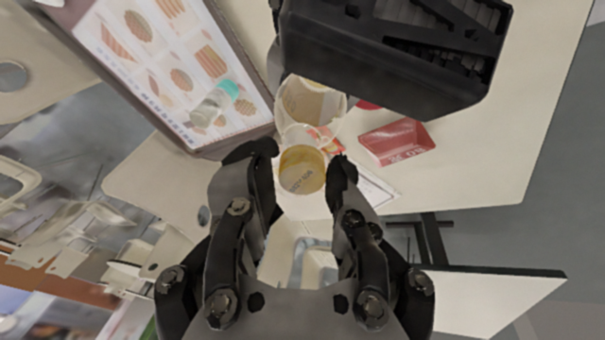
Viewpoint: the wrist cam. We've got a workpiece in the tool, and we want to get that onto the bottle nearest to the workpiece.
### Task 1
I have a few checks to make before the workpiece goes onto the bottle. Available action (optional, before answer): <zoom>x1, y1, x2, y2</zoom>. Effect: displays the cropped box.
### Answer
<zoom>250, 110, 350, 210</zoom>
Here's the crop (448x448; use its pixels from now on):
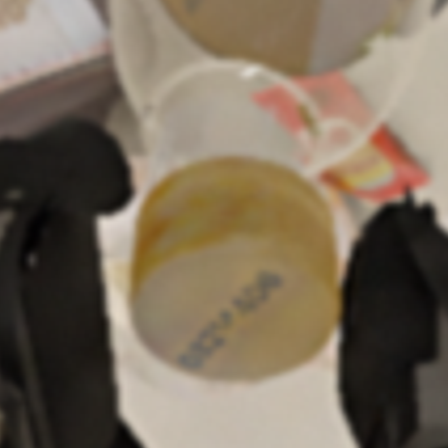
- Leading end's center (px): (235, 233)
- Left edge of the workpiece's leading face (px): (135, 218)
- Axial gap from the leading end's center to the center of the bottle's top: 4.5 mm
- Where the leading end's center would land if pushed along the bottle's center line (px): (240, 212)
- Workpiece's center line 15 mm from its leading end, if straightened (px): (216, 310)
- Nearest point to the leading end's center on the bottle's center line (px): (211, 227)

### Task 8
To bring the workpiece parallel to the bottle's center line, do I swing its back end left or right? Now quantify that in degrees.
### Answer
Left, 9.1 degrees

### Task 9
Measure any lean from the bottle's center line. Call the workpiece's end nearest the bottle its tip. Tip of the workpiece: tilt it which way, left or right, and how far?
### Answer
9.1° to the right

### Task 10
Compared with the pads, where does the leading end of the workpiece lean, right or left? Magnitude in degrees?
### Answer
Left, 0.5 degrees

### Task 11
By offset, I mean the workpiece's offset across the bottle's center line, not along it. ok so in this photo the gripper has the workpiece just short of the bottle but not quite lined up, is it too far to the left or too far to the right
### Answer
too far to the right

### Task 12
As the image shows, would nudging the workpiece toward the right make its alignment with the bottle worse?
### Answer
Yes
